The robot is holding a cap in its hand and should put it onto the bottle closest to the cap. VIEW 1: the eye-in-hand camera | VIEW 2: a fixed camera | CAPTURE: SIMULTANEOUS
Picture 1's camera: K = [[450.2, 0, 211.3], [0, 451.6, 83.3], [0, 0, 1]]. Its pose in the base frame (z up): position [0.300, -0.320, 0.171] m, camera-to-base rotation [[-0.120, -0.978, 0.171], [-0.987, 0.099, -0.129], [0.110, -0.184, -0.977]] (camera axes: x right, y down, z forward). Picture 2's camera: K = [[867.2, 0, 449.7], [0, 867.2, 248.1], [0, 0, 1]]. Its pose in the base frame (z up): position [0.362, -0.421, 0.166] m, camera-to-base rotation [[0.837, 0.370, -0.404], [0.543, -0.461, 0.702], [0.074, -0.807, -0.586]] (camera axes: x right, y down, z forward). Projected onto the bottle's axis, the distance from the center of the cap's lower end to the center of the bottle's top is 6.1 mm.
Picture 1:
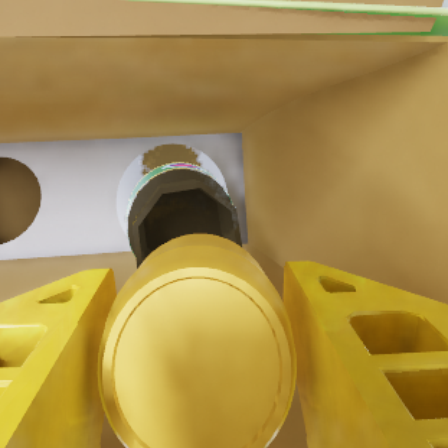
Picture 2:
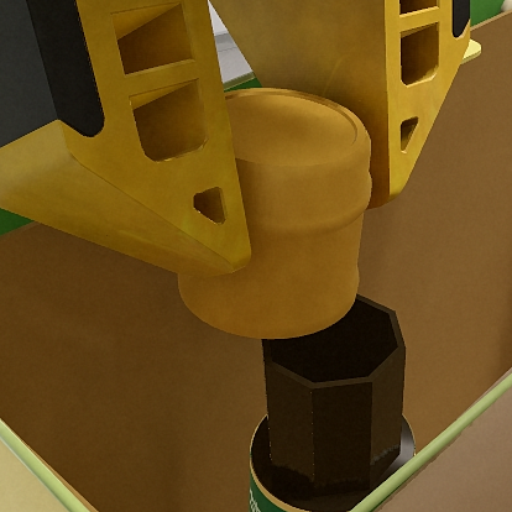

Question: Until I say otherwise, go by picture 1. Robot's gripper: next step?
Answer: Swing the cap's rear end 6 deg to the right and 2 deg toward the bottom of the picture, pivoting on its leading end. Move the cap 2.5 mm to the left and 14.8 mm toward the top of the picture. Then slide it straight on.
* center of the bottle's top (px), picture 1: (188, 238)
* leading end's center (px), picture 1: (199, 310)
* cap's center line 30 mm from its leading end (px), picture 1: (197, 359)
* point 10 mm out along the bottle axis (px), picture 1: (190, 245)
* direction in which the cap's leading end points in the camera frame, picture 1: [-0.01, 0.22, 0.98]
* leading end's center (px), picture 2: (269, 282)
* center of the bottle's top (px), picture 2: (332, 336)
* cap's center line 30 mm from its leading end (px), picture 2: (278, 144)
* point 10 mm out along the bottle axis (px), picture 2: (332, 295)
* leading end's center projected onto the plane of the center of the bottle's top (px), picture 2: (271, 307)
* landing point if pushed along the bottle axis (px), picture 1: (197, 302)
